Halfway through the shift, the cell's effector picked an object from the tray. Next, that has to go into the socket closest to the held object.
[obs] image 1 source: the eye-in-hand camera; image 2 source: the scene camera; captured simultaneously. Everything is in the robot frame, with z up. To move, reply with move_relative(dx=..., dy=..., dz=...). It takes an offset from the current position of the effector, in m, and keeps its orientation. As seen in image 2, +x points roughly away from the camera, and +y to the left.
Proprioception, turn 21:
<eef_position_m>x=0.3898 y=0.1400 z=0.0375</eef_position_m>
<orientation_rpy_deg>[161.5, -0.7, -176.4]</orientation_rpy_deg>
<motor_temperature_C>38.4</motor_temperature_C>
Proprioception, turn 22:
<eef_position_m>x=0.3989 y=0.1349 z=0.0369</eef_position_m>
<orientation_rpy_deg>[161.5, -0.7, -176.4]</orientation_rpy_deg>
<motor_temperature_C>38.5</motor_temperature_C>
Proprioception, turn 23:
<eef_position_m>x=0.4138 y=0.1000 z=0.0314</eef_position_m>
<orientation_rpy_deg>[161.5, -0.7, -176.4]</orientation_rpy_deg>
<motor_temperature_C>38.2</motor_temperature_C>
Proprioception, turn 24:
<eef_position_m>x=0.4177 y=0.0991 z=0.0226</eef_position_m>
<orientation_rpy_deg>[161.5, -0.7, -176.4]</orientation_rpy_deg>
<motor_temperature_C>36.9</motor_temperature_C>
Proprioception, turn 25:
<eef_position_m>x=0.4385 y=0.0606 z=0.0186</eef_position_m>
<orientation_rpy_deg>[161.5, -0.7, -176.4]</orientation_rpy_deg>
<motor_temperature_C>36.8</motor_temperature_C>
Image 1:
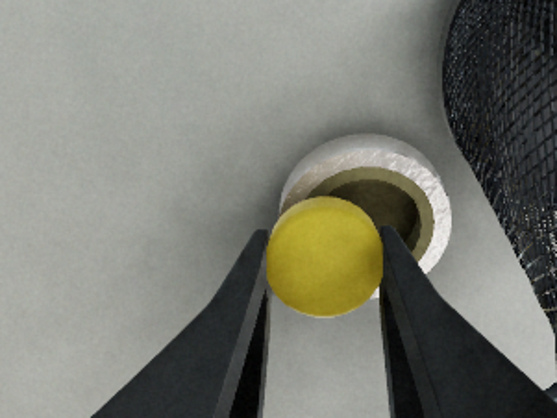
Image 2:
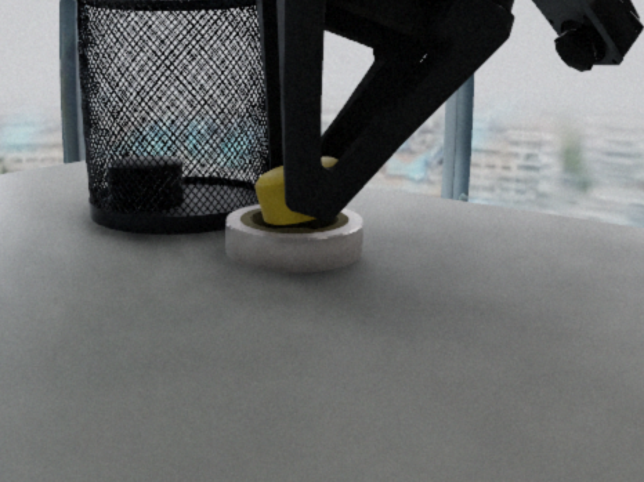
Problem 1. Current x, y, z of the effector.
x=0.4385 y=0.0606 z=0.0186
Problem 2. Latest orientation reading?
[161.5, -0.7, -176.4]
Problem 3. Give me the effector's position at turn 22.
x=0.3989 y=0.1349 z=0.0369
